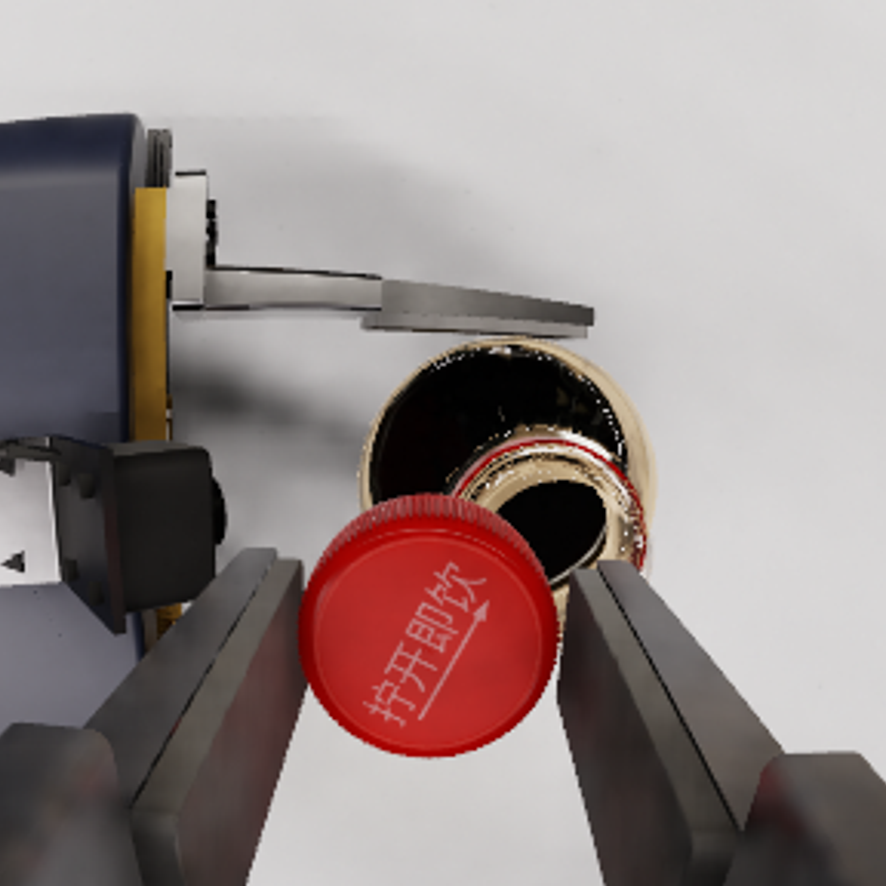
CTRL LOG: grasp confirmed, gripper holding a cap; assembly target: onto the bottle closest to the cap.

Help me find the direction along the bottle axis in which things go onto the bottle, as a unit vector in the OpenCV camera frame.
[0.03, -0.33, 0.94]
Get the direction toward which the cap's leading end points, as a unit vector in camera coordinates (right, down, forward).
[0.04, -0.33, 0.94]
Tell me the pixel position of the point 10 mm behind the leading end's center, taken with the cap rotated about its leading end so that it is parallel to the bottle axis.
[428, 640]
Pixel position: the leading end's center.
[428, 611]
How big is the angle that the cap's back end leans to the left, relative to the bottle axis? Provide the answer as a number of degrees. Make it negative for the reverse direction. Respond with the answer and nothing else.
+1
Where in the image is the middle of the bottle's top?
[560, 563]
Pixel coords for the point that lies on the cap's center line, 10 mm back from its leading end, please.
[428, 640]
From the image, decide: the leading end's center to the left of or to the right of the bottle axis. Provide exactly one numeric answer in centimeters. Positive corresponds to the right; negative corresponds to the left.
-1.79
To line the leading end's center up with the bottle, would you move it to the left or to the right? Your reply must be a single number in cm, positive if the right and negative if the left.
+1.79
